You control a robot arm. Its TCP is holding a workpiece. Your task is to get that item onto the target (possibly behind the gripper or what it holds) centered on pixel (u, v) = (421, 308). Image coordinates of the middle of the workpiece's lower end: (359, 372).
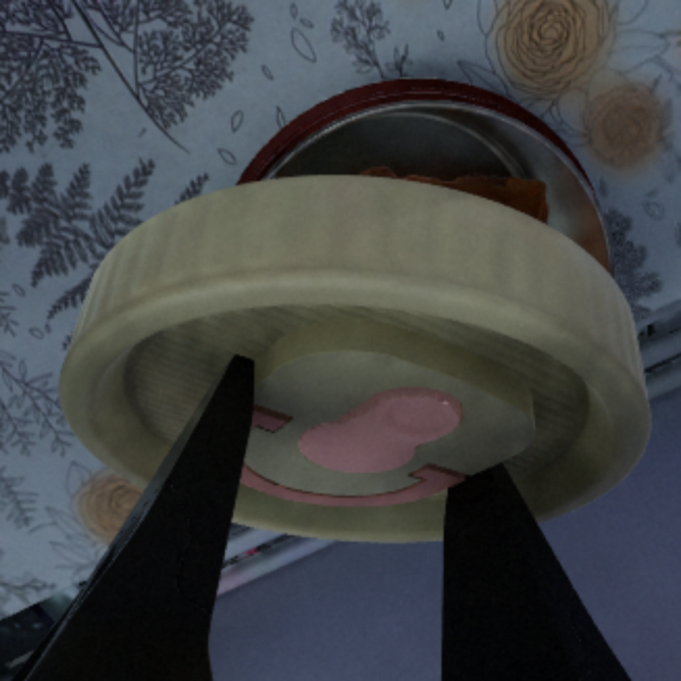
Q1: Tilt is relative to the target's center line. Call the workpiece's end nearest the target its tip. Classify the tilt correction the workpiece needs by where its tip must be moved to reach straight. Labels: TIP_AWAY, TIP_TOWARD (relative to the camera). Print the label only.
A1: TIP_AWAY
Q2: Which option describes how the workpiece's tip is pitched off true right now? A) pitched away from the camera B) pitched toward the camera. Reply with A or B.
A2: B
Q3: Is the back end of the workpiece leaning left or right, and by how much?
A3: Left, 14°
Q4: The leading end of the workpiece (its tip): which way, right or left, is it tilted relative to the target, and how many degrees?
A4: Right, 14°
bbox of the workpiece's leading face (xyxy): [87, 173, 636, 474]
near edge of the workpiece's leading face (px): (238, 183)
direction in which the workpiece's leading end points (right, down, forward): [0.05, -0.80, 0.60]
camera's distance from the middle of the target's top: 18.0 cm
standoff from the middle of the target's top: 33.2 mm
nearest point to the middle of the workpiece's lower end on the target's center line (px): (443, 362)
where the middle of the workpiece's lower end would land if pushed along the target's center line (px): (351, 315)
